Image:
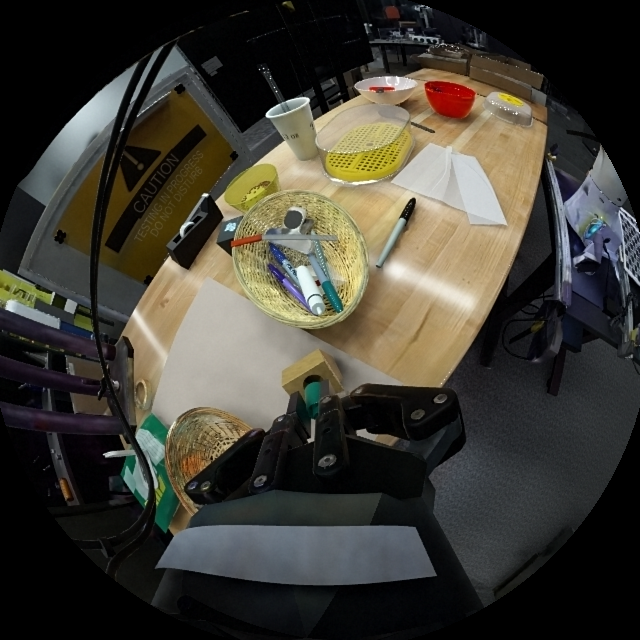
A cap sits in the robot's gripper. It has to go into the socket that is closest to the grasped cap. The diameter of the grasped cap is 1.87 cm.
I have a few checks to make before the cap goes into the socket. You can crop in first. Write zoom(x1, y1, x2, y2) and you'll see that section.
zoom(260, 340, 360, 440)
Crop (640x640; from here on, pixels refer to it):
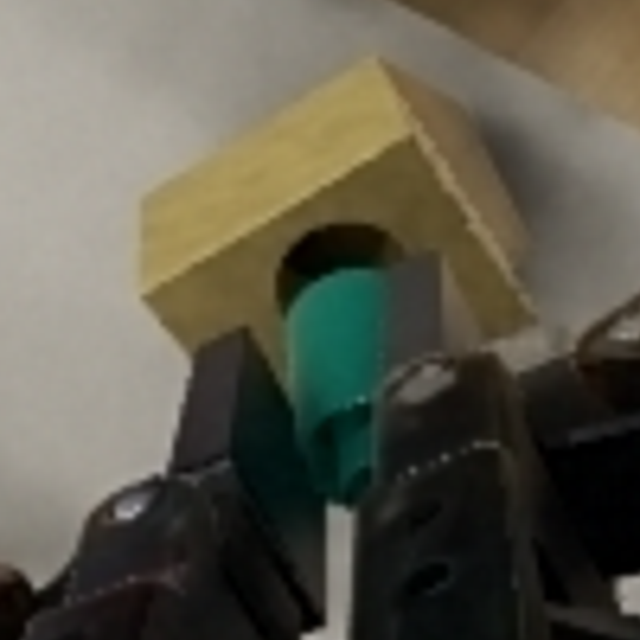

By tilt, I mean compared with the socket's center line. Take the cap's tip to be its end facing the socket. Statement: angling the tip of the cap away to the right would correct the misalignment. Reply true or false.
false

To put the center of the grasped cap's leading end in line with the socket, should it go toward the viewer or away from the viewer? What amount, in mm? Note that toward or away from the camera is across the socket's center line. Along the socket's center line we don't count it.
Toward, 0.4 mm

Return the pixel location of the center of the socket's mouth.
(344, 285)

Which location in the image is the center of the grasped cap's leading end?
(357, 331)

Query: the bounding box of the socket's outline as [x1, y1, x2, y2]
[274, 221, 414, 345]

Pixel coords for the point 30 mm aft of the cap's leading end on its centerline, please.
(373, 457)

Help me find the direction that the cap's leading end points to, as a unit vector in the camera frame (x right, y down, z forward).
[-0.08, -0.19, 0.98]

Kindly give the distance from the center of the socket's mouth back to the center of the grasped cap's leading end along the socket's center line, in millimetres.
13.0 mm

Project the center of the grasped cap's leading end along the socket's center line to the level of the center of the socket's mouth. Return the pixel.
(345, 287)

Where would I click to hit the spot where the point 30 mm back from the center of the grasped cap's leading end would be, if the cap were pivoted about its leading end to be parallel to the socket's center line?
(391, 455)
